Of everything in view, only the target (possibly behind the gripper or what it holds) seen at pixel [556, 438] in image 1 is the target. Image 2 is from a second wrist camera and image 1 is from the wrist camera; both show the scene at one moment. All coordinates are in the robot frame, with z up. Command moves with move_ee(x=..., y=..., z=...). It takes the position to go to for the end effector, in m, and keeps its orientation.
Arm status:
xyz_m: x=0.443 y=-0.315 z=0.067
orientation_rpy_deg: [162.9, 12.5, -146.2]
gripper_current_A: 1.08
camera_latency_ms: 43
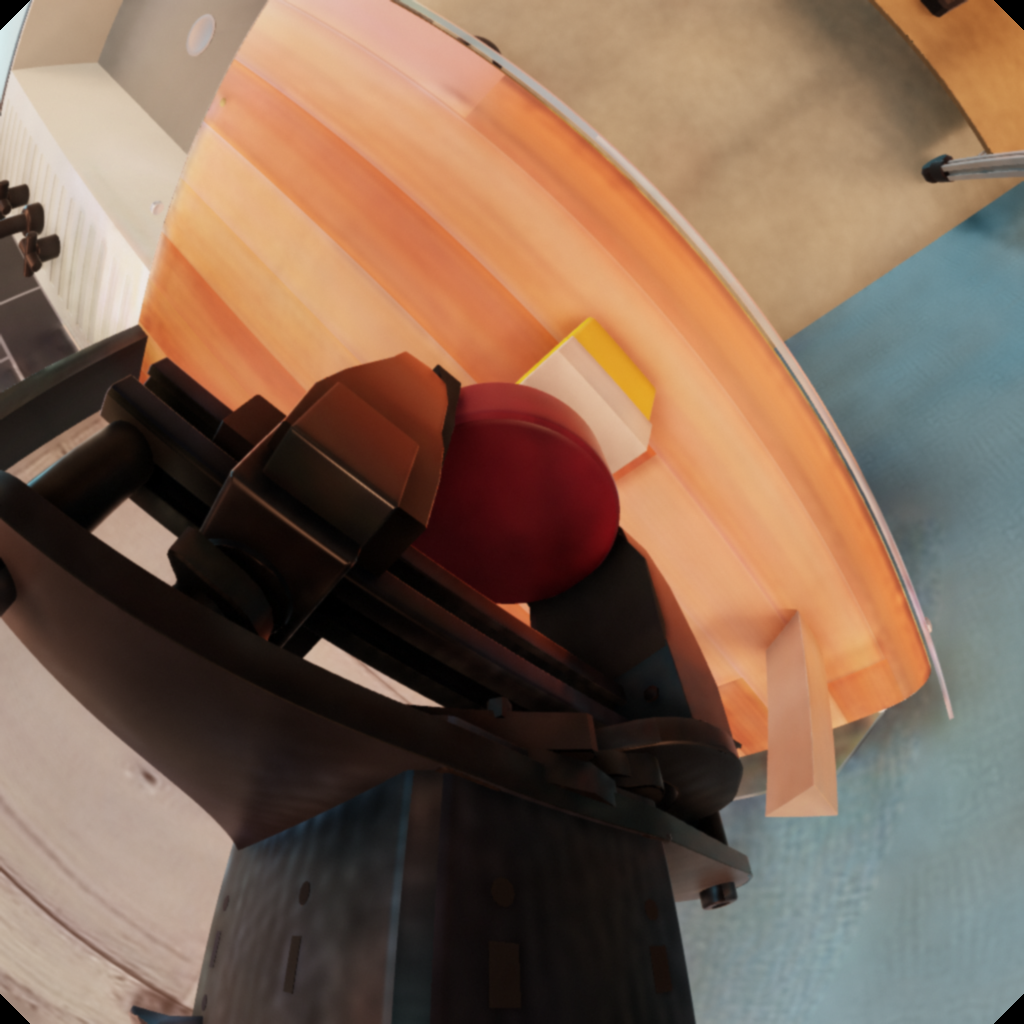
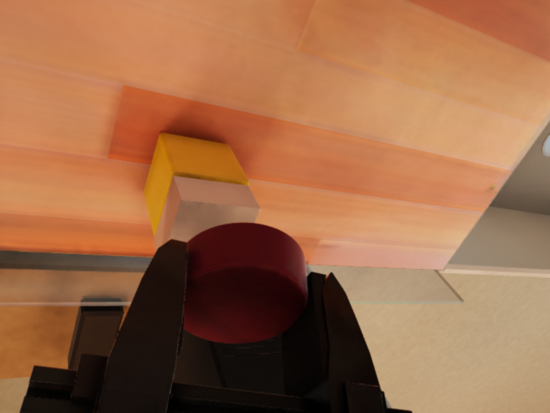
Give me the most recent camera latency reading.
43 ms
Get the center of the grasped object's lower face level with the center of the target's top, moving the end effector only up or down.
move_ee(x=0.443, y=-0.315, z=0.048)
